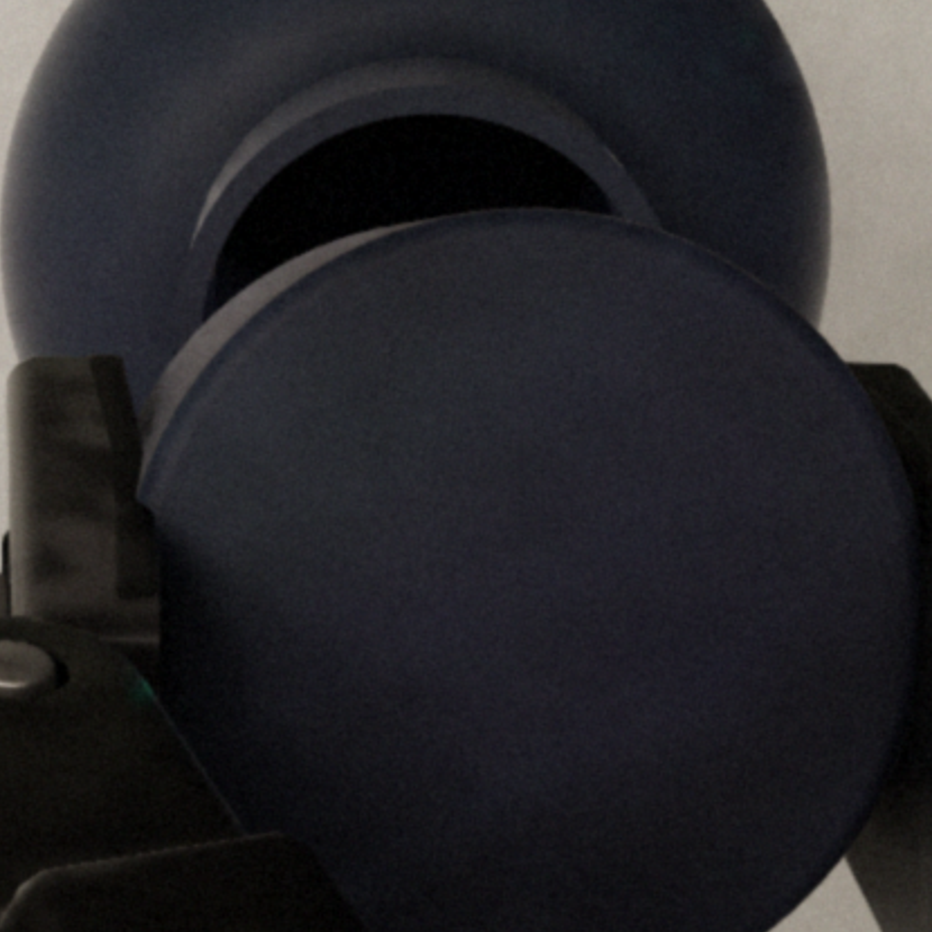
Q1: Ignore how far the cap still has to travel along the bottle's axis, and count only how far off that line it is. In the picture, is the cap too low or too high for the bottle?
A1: It's too low in the picture.

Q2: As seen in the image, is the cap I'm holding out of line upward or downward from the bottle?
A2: downward

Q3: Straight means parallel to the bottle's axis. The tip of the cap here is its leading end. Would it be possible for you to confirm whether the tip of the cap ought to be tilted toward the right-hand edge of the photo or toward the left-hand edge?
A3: It ought to be tilted toward the right-hand edge.

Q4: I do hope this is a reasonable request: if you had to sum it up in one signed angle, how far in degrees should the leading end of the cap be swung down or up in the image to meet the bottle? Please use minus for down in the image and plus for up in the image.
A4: +9.6°

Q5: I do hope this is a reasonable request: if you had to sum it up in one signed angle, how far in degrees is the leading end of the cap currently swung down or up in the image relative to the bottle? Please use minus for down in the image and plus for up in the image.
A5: -9.6°
